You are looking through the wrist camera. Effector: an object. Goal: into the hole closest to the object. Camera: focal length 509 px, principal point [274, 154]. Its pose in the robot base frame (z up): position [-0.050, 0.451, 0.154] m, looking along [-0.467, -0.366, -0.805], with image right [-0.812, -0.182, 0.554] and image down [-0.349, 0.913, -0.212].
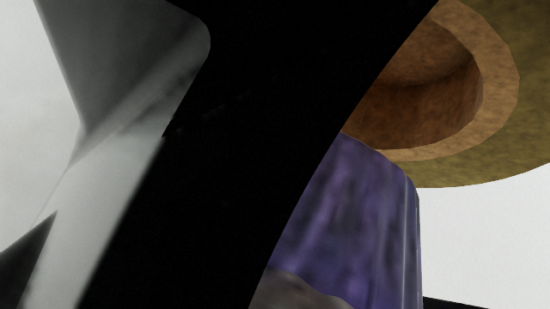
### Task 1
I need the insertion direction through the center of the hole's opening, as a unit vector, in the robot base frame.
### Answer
[-0.12, -0.99, 0.00]
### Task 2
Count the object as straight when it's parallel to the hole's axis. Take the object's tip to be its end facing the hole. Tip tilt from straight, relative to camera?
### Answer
12° toward the camera.
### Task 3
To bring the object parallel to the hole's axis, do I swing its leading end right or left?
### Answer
Left
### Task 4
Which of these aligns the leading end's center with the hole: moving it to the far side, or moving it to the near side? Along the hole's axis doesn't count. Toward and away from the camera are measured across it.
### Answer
Far side
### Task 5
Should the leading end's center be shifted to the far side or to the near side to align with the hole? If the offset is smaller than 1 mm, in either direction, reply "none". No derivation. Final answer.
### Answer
Far side
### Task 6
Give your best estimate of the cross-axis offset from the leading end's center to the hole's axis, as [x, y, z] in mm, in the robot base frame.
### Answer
[-1.6, 0.2, -1.9]
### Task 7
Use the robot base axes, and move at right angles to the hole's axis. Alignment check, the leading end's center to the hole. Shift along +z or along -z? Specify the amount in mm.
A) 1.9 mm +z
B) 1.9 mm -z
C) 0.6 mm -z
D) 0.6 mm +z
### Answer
B
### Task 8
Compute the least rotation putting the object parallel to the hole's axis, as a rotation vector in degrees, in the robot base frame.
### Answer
[15, -2, 1]
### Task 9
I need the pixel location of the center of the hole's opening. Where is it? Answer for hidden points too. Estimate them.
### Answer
[348, 85]
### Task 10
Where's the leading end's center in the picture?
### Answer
[328, 152]
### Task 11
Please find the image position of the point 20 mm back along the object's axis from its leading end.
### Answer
[272, 273]
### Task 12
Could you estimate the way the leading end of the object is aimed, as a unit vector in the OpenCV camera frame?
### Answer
[0.43, -0.88, 0.20]
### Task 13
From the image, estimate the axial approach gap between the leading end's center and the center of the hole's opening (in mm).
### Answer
14.6 mm
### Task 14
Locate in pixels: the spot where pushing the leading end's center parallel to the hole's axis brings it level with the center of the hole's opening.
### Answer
[348, 76]
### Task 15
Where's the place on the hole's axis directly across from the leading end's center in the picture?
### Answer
[328, 160]
